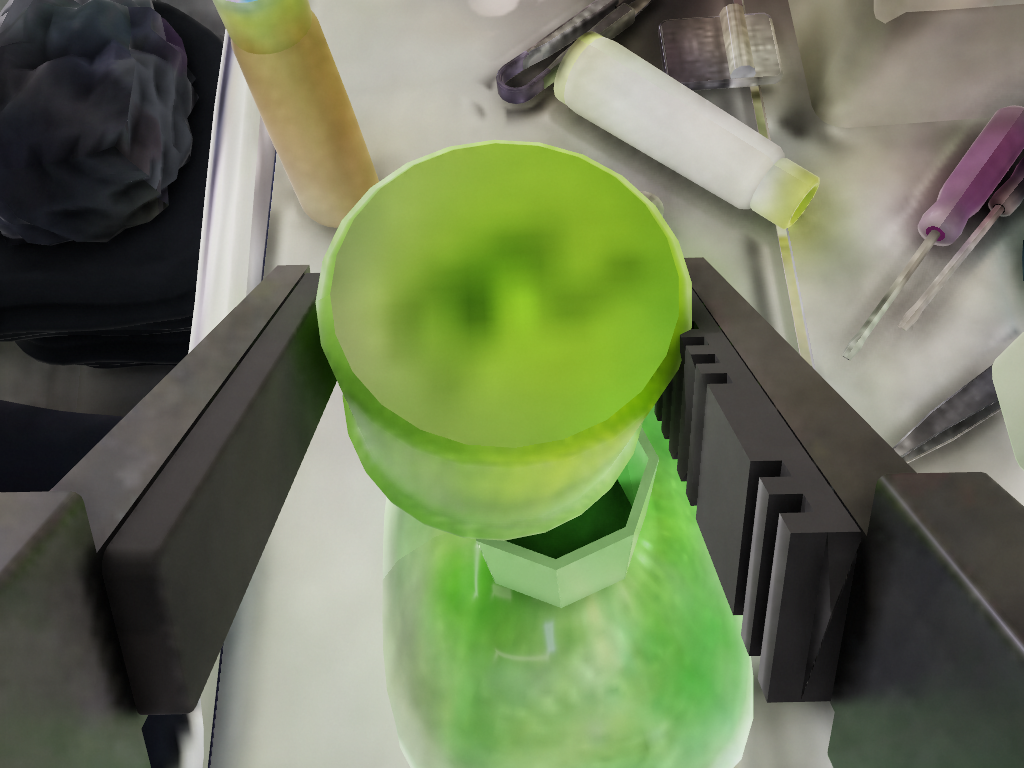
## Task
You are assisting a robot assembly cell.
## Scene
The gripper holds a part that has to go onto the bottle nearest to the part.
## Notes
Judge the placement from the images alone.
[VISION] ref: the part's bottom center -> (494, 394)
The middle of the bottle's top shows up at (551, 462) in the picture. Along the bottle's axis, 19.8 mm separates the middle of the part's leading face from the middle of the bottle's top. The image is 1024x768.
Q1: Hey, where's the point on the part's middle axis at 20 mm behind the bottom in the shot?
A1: (489, 327)
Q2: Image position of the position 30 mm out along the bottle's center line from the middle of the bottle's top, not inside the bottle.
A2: (544, 375)
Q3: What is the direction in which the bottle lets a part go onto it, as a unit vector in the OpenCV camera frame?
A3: [0.07, 0.41, 0.91]
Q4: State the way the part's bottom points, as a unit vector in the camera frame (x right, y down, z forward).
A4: [0.00, 0.36, 0.93]
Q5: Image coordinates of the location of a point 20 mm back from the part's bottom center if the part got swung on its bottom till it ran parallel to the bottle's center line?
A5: (477, 317)
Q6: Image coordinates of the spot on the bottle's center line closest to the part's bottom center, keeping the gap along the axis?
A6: (547, 409)
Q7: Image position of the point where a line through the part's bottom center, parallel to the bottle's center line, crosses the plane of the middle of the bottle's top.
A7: (506, 449)
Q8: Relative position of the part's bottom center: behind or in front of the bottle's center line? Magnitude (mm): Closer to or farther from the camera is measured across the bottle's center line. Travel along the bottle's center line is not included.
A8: 3.1 mm behind
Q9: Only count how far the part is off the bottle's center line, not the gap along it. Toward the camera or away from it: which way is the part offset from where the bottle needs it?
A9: Away
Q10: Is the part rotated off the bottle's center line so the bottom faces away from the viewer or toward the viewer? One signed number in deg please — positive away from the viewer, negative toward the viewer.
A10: 4
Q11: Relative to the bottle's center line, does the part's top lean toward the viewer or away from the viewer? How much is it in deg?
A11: 4 deg toward
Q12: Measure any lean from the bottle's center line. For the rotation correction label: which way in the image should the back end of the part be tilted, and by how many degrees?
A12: Left, 3°
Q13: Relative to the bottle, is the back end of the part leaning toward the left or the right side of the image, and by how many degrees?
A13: Toward the right side, 3 degrees
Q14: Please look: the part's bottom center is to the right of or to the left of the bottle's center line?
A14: left
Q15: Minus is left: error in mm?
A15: -6.3 mm
